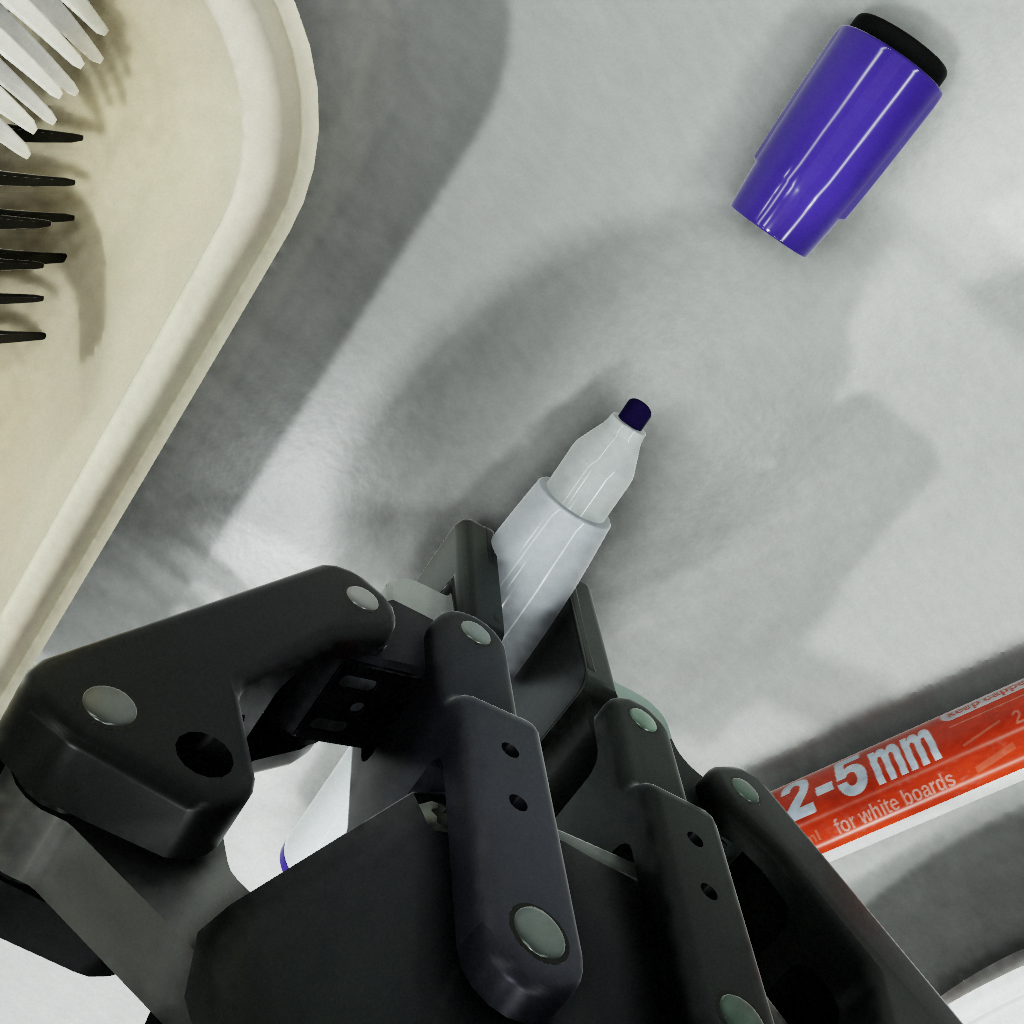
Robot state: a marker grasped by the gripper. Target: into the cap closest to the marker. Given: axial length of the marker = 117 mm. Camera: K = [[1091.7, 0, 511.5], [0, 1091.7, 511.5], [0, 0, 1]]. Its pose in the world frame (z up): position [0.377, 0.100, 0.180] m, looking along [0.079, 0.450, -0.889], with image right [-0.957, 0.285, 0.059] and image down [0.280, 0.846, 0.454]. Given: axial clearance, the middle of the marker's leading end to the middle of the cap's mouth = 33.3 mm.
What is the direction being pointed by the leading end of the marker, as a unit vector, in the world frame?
[-0.75, -0.66, -0.04]
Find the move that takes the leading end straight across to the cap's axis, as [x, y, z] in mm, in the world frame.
[-0.1, 0.1, 0.0]
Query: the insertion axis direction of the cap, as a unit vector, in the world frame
[-0.76, -0.65, 0.00]
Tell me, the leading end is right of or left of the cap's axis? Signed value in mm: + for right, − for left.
0
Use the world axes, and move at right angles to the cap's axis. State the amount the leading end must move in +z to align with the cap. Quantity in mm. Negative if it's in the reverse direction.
0
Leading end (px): (644, 401)
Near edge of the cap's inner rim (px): (767, 232)
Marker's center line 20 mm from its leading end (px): (579, 495)
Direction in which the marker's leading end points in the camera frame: [0.53, -0.79, -0.32]
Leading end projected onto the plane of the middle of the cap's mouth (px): (766, 231)
